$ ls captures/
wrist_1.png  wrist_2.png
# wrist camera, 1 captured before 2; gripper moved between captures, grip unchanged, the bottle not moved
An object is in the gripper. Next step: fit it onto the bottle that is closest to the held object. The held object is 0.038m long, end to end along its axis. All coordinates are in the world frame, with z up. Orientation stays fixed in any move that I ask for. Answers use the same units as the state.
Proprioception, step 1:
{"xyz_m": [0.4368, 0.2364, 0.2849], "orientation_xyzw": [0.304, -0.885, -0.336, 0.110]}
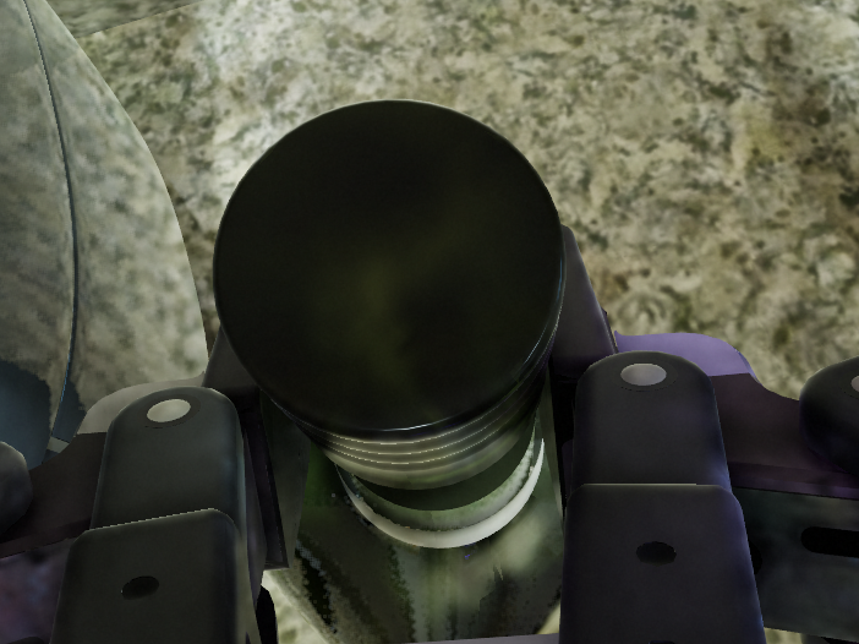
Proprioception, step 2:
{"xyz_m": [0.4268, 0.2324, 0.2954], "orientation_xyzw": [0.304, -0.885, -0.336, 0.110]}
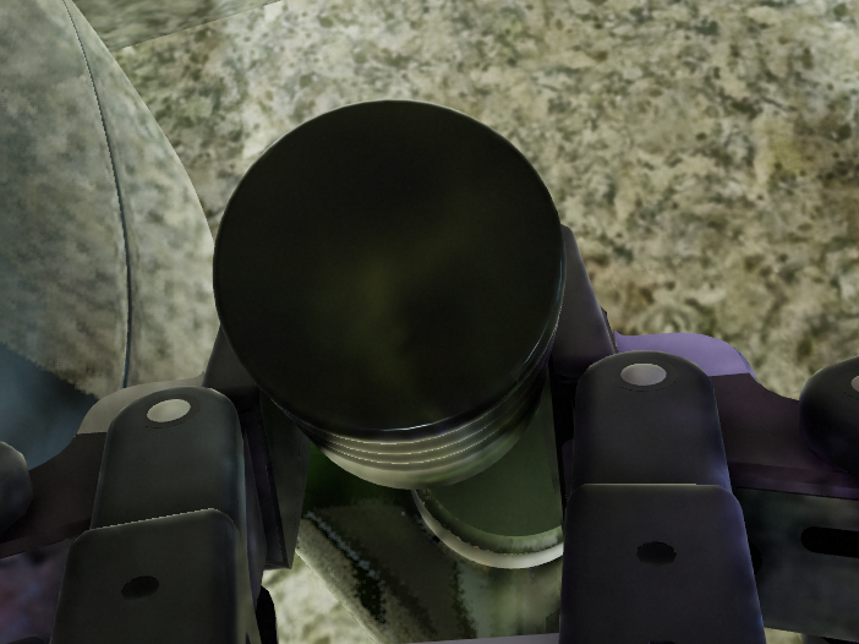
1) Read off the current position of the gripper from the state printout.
[0.4268, 0.2324, 0.2954]

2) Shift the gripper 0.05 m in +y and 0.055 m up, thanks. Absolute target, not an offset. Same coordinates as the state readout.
[0.4268, 0.2824, 0.3504]
